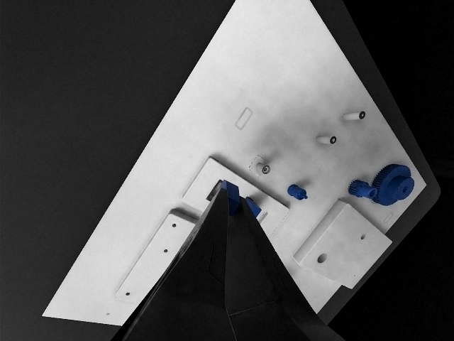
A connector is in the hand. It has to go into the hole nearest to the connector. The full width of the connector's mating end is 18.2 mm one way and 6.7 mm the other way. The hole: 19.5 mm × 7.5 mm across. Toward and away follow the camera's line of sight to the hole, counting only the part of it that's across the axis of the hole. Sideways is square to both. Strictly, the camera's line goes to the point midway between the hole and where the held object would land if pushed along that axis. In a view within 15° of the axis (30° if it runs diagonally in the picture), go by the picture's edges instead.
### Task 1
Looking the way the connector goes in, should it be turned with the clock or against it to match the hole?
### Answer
With it
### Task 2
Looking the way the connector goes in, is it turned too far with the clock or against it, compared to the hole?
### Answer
Against it
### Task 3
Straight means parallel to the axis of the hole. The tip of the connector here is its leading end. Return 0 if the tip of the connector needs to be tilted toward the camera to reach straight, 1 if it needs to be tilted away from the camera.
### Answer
0
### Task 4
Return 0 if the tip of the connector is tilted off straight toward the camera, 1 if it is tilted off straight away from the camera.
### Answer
1
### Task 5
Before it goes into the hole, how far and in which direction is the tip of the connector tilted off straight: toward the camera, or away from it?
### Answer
4° away from the camera
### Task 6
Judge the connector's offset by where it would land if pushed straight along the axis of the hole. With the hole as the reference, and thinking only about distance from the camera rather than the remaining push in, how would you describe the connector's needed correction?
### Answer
Further from the camera
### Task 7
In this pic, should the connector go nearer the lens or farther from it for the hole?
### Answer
Farther
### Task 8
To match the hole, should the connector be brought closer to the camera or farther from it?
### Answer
Farther
